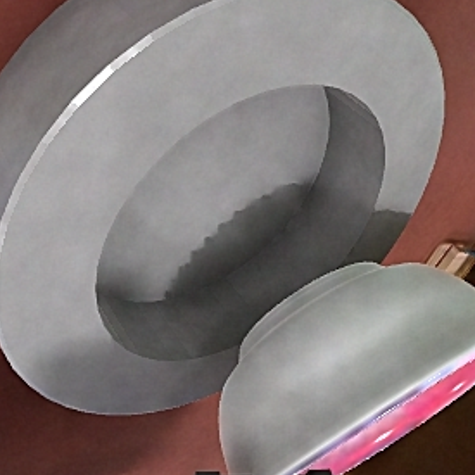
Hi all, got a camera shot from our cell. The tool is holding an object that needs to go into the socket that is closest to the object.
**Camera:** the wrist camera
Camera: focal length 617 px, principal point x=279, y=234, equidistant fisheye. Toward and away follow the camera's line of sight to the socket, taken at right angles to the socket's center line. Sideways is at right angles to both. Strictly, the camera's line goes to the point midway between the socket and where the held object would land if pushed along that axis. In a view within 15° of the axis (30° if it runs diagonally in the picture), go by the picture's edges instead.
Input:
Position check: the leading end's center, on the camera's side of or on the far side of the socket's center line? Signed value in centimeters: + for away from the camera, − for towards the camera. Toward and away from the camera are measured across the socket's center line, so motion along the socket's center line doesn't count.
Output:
+3.0
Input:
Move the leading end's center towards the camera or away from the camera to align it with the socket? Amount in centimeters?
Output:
Towards, 3.0 cm
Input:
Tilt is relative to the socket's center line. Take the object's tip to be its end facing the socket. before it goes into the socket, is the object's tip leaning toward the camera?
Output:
yes
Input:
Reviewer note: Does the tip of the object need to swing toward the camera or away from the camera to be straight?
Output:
The tip needs to swing 8° away from the camera.
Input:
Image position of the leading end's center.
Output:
x=312, y=314
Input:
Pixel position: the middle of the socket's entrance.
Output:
x=255, y=239
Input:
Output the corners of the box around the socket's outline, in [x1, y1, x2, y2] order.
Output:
[95, 85, 384, 360]
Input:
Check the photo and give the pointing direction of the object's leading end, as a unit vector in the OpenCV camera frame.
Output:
[-0.50, -0.75, 0.42]
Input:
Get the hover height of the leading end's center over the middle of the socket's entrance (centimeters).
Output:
0.7 cm
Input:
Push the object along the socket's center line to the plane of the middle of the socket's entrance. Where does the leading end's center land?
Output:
x=294, y=295
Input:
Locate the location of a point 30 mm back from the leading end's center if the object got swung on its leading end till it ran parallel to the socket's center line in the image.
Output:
x=390, y=400
